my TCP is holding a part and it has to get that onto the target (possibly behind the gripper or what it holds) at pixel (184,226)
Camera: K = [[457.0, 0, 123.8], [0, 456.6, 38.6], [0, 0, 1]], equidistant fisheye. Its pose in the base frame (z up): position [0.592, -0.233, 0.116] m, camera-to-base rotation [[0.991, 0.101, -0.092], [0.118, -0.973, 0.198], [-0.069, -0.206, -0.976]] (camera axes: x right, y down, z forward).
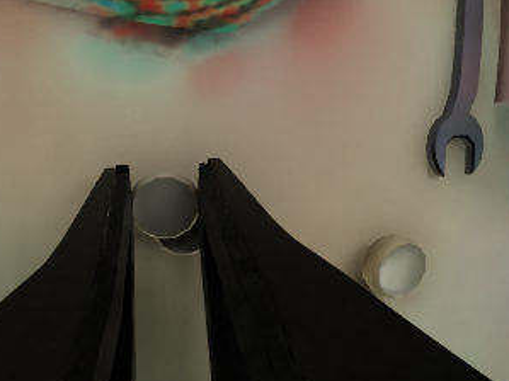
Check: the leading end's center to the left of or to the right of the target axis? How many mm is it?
5 mm left
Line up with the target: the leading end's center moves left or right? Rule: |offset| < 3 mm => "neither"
right
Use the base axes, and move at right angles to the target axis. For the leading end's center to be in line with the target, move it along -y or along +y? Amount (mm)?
6 mm -y
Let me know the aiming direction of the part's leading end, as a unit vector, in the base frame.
[-0.03, 0.13, -0.99]
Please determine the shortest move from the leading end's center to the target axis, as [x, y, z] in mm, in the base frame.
[5.8, -6.4, 0.0]
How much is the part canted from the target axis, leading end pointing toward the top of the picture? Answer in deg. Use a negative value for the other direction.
7.8
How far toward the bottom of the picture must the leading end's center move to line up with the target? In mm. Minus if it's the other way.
7
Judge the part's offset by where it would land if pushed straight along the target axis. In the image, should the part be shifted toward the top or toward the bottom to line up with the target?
Toward the bottom
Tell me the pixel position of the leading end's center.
(164, 202)
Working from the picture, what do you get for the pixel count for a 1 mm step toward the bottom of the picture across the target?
3.9
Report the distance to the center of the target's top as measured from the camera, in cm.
11.4 cm
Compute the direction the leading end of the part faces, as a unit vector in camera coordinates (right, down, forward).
[0.06, 0.07, 1.00]
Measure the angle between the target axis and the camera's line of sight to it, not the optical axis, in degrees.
12.1
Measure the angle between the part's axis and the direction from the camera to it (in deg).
16.4
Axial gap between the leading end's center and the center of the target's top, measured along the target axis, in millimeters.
Can't tell exactly when looking along the axis: roughly 0 to 8 mm. A look from the side would settle it.
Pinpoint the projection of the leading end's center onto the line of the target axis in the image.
(186, 231)
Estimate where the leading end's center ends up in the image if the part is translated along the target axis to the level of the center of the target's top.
(164, 198)
